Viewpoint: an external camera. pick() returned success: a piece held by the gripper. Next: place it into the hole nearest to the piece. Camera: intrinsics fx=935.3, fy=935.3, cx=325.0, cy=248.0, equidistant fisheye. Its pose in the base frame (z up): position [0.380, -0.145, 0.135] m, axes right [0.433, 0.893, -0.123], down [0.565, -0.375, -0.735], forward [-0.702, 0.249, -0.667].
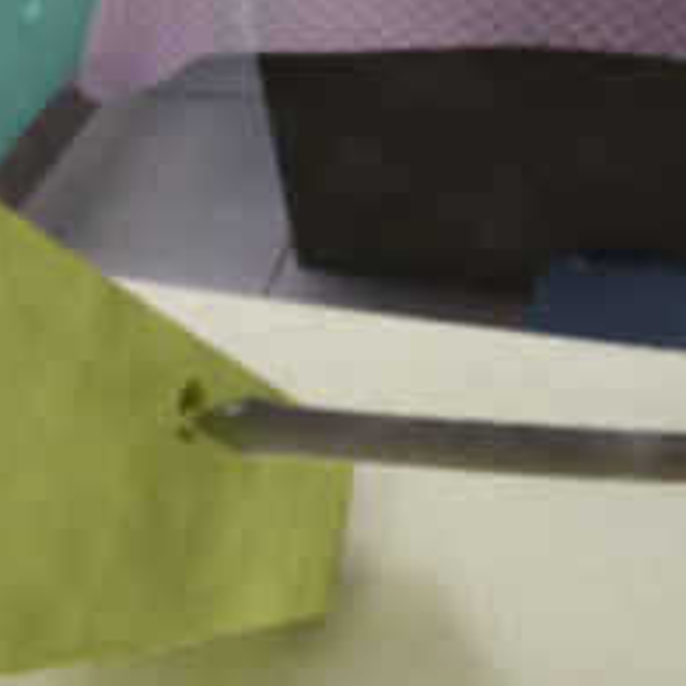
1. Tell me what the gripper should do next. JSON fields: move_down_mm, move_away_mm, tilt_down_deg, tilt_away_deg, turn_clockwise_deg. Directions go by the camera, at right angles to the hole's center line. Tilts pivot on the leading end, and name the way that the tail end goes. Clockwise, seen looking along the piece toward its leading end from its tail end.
{"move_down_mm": -0.8, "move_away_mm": 10.2, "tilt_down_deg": 3, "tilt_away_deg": -3, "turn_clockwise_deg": 0}
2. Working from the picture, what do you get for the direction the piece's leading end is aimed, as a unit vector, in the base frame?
[-0.59, -0.80, 0.02]
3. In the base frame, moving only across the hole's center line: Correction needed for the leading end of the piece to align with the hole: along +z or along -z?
-z
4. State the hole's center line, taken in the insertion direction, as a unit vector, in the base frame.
[-0.65, -0.76, 0.00]
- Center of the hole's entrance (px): x=190, y=411
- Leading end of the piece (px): x=161, y=417
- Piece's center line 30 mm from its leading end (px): x=566, y=452
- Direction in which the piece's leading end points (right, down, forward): [-0.98, -0.05, 0.20]
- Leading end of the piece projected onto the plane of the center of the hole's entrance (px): x=139, y=413
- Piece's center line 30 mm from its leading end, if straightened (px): x=565, y=470
